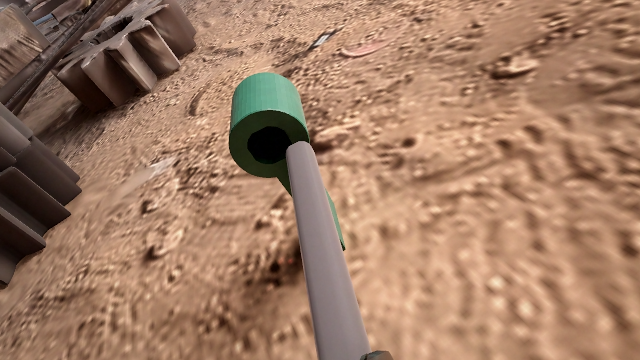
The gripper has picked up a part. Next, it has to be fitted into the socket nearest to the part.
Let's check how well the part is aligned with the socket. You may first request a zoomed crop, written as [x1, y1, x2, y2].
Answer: [200, 90, 360, 250]
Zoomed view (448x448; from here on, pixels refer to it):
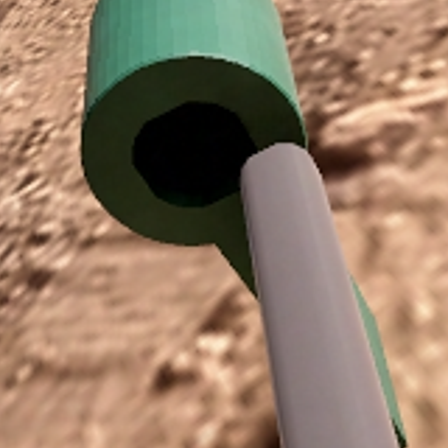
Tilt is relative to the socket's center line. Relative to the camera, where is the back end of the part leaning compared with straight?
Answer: Toward the camera
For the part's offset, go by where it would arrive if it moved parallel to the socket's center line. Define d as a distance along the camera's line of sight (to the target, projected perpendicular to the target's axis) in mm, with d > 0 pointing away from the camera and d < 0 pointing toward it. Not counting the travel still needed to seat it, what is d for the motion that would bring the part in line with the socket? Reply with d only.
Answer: 1.0
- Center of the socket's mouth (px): (195, 156)
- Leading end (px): (280, 179)
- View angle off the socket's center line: 31.7 deg
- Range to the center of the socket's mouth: 14.7 cm
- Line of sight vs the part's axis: 28.8 deg
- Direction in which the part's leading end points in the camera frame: [-0.15, -0.53, 0.84]
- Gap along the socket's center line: 9.2 mm
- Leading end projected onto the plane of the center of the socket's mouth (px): (273, 140)
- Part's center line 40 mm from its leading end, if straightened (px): (322, 408)
